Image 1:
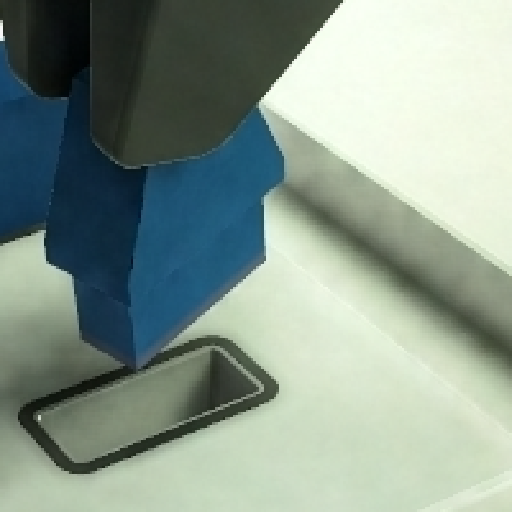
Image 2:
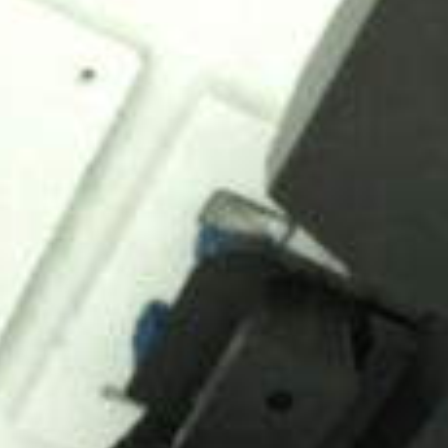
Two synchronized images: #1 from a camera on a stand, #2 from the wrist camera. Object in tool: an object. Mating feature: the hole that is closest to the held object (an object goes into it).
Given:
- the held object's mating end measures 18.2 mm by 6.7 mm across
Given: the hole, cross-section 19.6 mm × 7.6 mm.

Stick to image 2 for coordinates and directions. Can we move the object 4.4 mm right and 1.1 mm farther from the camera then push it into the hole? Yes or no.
No. Swing the object's rear end 8 degrees left and 2 degrees closer to the camera, pivoting on its leading end. Roll it 16 degrees clockwise, as seen from its rear end. Then make that move, and slide it straight in.
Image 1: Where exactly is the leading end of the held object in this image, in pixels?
(174, 299)
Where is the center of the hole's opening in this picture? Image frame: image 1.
(148, 401)
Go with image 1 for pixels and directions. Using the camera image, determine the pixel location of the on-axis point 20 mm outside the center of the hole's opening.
(148, 219)
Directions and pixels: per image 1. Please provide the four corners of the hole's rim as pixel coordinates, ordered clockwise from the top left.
(35, 414), (214, 346), (261, 388), (78, 461)
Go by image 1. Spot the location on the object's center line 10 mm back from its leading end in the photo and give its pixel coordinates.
(166, 215)
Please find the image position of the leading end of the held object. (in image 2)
(232, 243)
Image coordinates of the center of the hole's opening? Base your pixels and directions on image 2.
(247, 223)
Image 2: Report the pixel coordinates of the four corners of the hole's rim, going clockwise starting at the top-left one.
(219, 196), (289, 225), (274, 249), (204, 220)
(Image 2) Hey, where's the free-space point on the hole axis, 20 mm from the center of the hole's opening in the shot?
(258, 269)
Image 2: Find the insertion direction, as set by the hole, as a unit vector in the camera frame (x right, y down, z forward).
[-0.14, -0.38, 0.92]
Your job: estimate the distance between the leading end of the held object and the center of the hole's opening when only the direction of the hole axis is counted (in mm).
8.8
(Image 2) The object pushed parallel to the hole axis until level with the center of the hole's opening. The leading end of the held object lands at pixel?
(228, 223)
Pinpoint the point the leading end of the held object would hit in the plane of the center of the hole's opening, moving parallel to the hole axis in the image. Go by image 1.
(173, 375)
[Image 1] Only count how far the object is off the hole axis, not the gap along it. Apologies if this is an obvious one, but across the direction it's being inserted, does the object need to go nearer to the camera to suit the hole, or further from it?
nearer
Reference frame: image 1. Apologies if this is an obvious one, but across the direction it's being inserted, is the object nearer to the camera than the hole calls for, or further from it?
further
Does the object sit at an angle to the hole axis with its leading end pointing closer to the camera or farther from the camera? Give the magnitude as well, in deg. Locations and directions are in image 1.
7 degrees farther
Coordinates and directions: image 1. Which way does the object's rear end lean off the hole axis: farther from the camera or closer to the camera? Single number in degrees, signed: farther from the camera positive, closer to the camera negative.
-7
